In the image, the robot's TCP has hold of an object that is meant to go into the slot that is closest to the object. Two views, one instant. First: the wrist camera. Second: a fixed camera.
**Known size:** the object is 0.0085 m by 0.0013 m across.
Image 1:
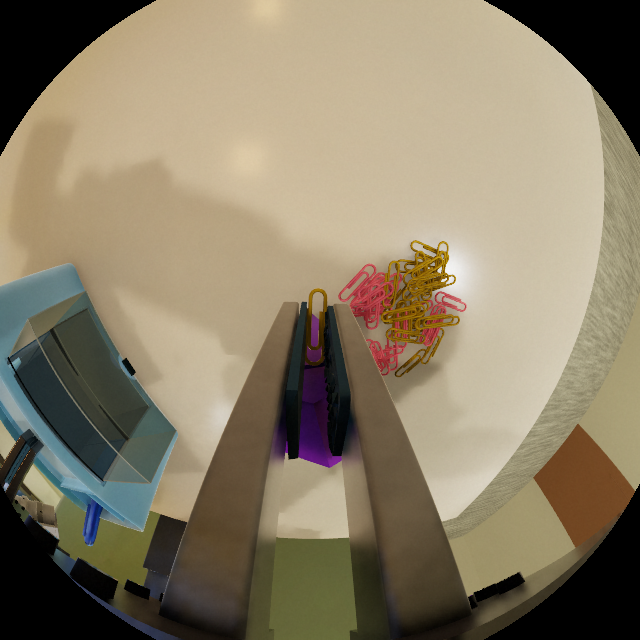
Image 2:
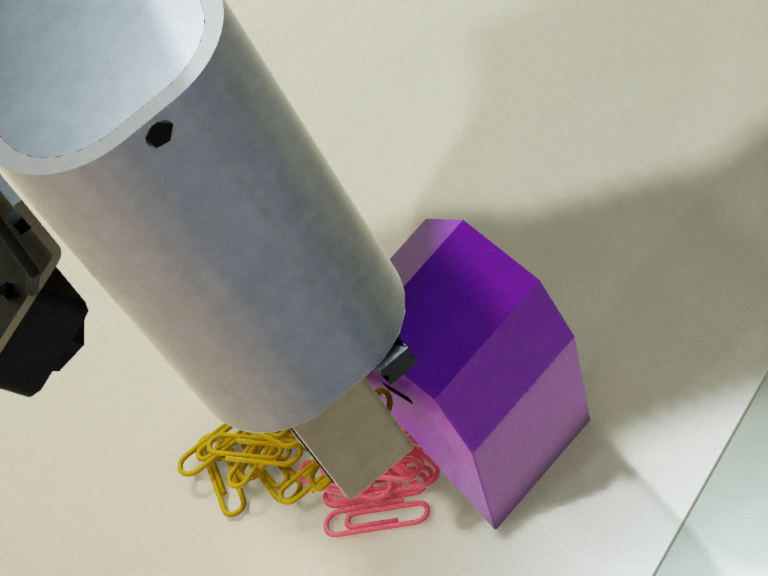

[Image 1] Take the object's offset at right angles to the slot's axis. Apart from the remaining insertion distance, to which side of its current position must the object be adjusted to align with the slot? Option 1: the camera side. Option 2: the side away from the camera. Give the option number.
2
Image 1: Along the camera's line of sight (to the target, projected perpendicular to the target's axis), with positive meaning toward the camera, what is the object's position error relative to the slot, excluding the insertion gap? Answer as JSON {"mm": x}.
{"mm": 2.0}
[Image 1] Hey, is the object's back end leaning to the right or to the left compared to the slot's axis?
Right
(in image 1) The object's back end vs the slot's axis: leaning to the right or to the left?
Right
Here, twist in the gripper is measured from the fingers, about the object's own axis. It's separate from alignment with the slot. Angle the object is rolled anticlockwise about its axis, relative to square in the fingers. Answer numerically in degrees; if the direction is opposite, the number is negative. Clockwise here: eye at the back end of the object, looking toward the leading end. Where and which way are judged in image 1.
-1
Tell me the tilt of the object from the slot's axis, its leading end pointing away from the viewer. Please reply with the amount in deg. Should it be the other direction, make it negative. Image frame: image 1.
-19
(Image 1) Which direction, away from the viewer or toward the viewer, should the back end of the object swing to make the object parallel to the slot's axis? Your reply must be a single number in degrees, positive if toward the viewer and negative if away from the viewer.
19
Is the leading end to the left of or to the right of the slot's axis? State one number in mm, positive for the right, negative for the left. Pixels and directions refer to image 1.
0.5
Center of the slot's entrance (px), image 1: [312, 366]
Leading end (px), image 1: [313, 365]
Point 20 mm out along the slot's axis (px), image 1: [302, 319]
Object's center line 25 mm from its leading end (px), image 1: [316, 299]
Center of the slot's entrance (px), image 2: [397, 392]
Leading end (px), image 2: [388, 391]
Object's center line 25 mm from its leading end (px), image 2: [324, 475]
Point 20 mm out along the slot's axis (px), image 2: [341, 456]
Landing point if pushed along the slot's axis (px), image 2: [392, 387]
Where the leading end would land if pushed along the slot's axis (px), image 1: [314, 368]
